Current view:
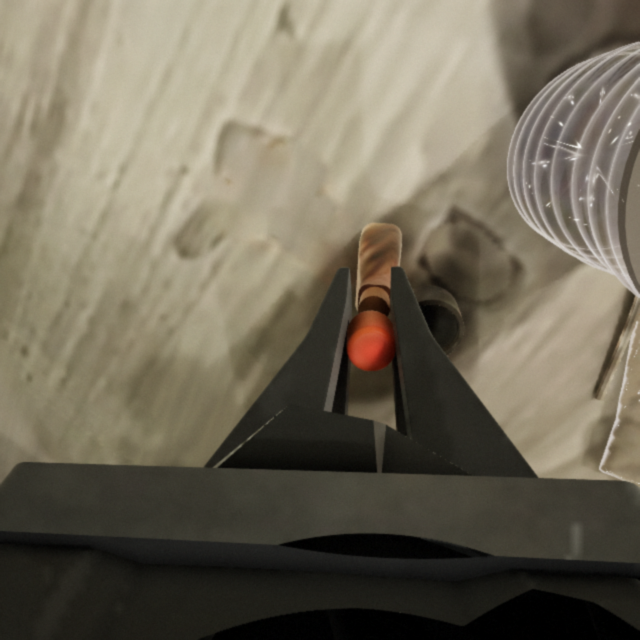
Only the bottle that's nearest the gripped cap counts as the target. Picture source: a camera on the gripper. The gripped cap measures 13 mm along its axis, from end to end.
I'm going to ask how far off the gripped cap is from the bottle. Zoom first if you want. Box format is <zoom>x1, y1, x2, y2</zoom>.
<zoom>290, 290, 390, 390</zoom>
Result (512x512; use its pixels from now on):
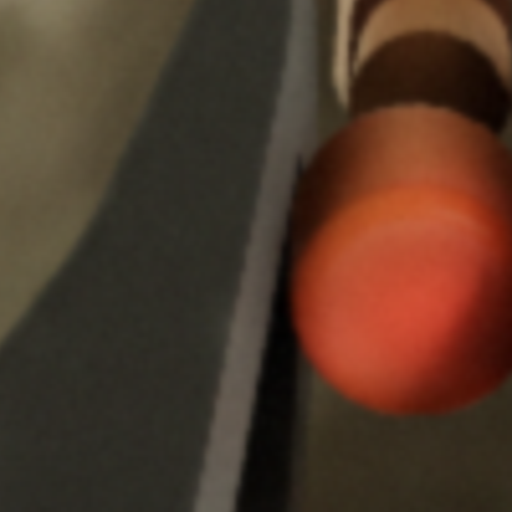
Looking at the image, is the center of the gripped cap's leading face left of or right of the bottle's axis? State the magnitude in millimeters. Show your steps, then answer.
Leading end at [413, 213], bottle at [427, 106]
Gap along the axis ≈ 16.8 mm
Pushed straight on, it lands at [426, 105]
Its miss has a component of 1.1 px left
Scale that way ≈ 17.22 px/mm
Offset = 1.1 / 17.22 = 0.1 mm
Answer: Left, 0.1 mm
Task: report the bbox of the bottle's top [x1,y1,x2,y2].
[347, 29, 507, 179]
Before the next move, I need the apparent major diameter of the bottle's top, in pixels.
160 px
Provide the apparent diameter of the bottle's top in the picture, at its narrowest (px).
149 px
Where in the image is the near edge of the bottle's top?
[437, 30]
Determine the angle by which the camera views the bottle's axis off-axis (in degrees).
20°
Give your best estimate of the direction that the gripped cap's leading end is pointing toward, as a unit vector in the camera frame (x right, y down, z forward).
[0.09, -0.32, 0.94]
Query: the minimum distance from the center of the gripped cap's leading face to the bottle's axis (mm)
0.1 mm
